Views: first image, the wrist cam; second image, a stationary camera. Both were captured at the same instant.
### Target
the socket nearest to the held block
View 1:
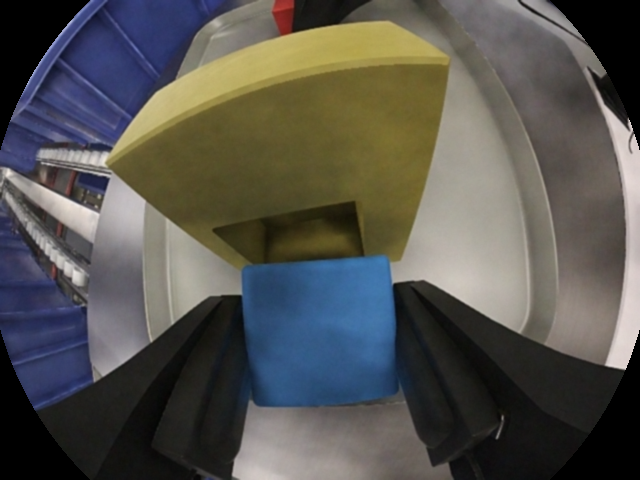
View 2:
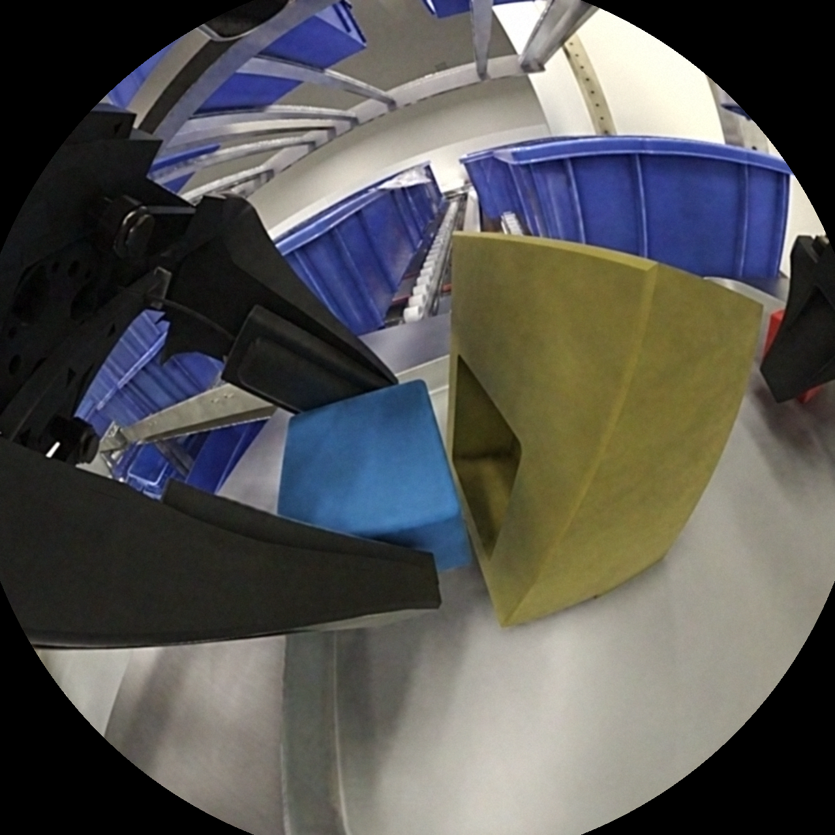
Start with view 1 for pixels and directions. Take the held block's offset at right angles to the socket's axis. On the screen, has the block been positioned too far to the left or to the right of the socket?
It has been positioned too far to the right.
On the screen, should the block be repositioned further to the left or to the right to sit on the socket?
It should be repositioned further to the left.
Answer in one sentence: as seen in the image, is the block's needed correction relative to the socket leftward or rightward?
Its needed correction is leftward.
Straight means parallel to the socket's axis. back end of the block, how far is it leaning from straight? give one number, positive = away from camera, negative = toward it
+13.1°
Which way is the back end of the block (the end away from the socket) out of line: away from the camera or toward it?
Away from the camera
